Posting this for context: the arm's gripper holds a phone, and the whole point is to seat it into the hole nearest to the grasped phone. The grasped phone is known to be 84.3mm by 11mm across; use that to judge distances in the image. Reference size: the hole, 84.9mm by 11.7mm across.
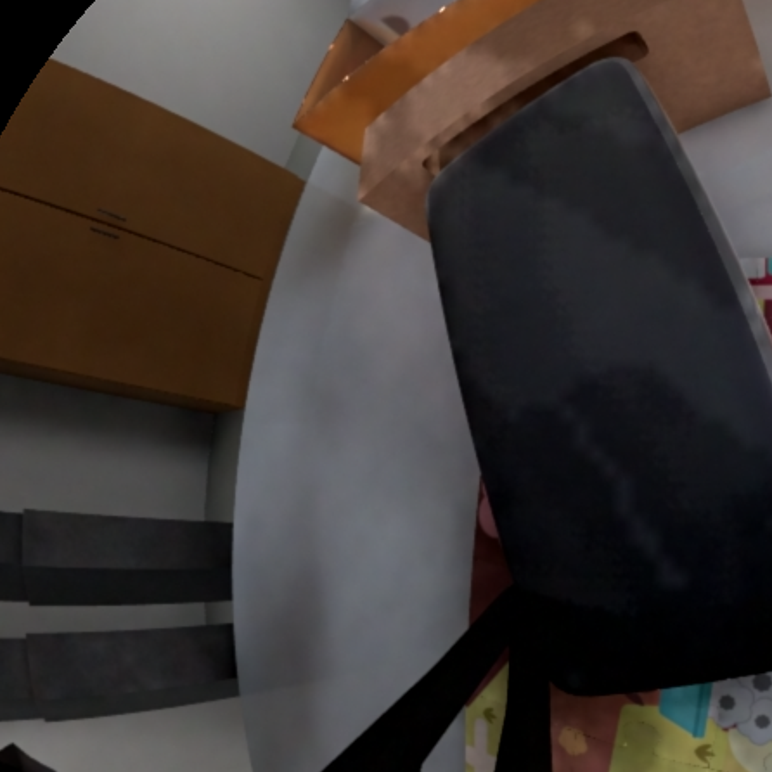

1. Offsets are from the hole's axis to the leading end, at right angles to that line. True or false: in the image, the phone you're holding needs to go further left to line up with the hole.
False
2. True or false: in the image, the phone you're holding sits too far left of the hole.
True
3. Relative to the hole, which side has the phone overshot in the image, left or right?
Left
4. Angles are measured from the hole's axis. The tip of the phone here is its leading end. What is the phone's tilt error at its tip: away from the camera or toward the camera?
The tip is off by 6.7° toward the camera.
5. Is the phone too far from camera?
Yes
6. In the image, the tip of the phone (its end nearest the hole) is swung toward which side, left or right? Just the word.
left
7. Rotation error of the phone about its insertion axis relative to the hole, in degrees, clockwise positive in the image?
-4.0
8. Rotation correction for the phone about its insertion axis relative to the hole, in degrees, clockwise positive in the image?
+4.0
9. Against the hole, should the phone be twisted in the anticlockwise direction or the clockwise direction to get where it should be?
clockwise
